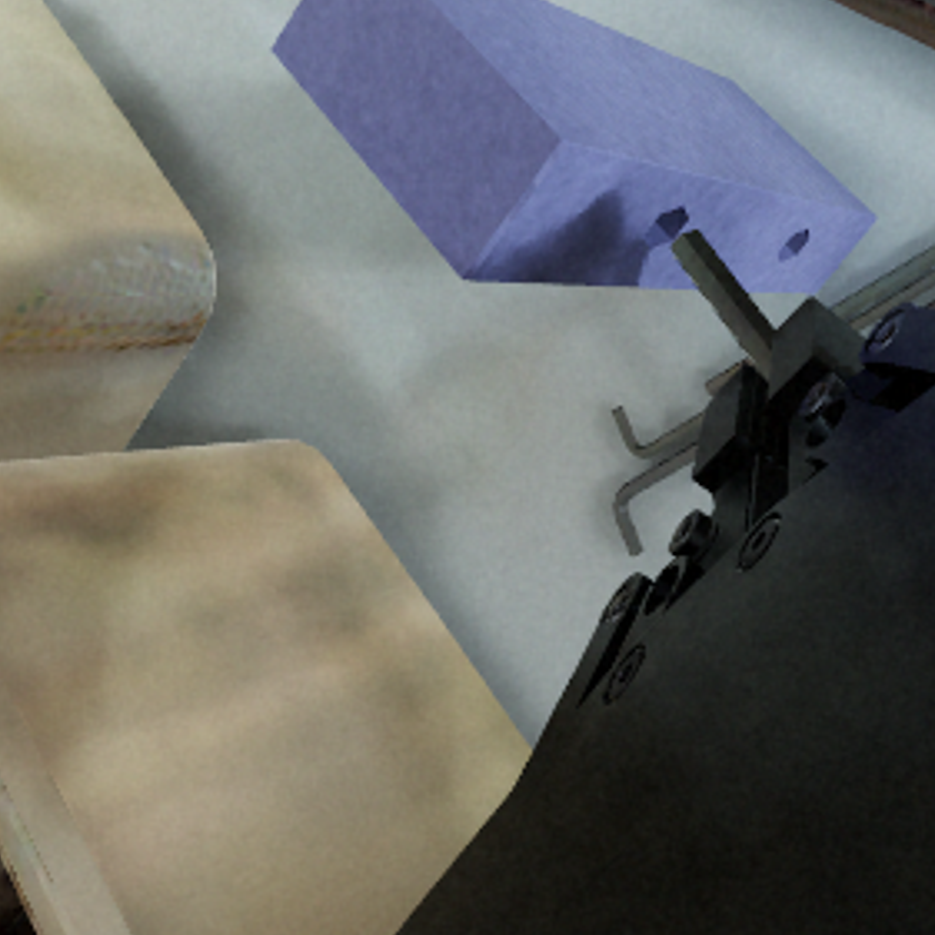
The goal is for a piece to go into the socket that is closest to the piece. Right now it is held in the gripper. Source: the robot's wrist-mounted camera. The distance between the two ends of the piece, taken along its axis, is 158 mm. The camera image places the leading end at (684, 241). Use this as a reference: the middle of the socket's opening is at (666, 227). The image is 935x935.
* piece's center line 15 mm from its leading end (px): (746, 322)
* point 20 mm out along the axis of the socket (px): (758, 324)
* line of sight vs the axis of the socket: 63°
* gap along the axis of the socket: 6.4 mm
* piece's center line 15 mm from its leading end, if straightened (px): (757, 317)
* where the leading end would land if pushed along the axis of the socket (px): (655, 210)
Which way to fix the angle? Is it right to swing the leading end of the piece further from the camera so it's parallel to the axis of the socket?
no
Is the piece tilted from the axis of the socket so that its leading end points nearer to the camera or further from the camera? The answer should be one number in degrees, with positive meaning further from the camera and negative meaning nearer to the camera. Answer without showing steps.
5
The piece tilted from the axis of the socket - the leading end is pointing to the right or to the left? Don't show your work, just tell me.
right
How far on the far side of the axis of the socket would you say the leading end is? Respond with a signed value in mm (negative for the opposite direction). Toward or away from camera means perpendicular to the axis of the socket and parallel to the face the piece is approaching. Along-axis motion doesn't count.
-6.0
